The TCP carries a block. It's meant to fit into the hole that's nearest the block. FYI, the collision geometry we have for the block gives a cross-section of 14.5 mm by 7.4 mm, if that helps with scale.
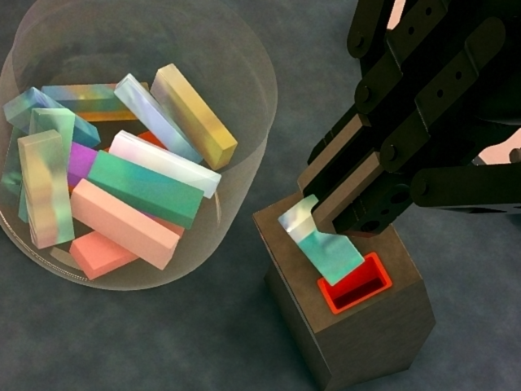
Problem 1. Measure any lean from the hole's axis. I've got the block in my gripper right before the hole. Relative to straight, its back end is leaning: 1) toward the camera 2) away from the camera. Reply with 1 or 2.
2

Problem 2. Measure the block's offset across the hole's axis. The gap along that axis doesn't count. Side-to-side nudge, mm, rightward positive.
1.6 mm

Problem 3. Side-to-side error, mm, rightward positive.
-1.6 mm

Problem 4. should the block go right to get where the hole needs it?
yes

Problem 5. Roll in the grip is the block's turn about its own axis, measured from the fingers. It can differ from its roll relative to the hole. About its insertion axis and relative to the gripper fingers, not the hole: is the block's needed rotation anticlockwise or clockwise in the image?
clockwise

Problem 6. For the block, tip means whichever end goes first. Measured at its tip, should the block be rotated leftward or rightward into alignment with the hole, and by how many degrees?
Leftward, 10°

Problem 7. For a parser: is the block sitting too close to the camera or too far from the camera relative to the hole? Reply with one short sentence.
It is too far from the camera.

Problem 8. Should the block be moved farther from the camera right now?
No

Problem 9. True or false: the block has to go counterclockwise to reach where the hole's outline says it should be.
False.

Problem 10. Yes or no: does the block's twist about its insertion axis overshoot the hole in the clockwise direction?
No
